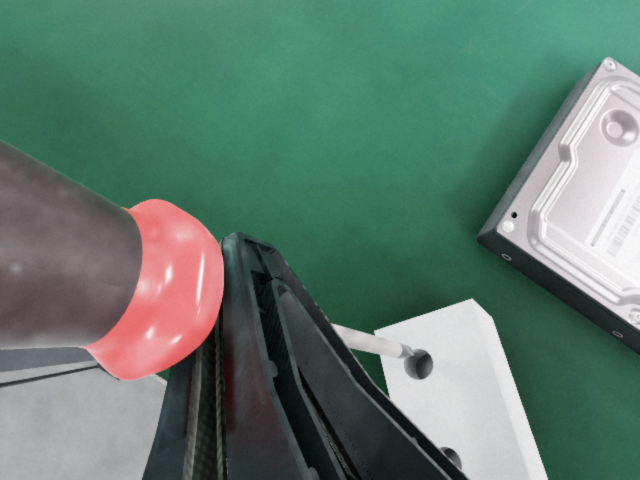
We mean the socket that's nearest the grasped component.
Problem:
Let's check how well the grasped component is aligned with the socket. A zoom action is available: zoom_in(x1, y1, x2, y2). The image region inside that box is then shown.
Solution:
zoom_in(350, 300, 470, 420)
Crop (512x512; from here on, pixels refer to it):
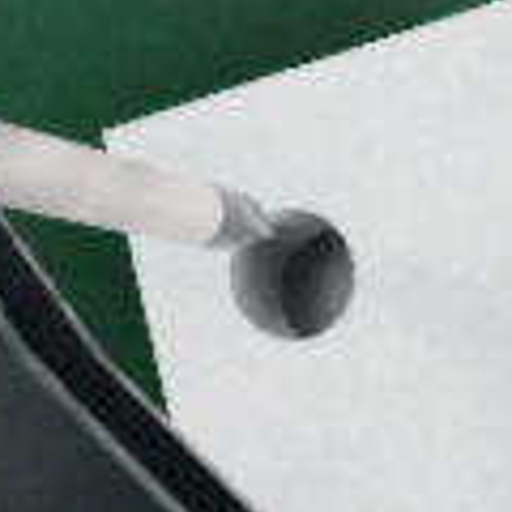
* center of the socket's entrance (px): (291, 273)
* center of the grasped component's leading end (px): (264, 230)
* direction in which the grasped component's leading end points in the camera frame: [0.51, 0.28, 0.81]
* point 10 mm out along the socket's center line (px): (250, 258)
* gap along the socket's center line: 0.0167 m
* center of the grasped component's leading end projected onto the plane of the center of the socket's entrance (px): (330, 258)
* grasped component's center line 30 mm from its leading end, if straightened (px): (112, 167)
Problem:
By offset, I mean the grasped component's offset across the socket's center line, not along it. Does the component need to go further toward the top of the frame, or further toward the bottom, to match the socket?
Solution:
Further toward the bottom
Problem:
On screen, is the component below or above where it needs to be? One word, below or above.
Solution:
above
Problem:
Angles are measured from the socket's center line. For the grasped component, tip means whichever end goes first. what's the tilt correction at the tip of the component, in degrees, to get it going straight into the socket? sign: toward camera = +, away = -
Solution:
-2°
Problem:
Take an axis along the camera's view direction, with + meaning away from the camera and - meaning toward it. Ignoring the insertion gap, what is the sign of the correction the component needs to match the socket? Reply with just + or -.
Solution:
+
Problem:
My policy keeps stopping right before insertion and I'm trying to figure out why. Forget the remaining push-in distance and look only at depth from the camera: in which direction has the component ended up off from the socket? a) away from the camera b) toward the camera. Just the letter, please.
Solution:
b
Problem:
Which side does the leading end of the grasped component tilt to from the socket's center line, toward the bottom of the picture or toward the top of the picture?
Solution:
up
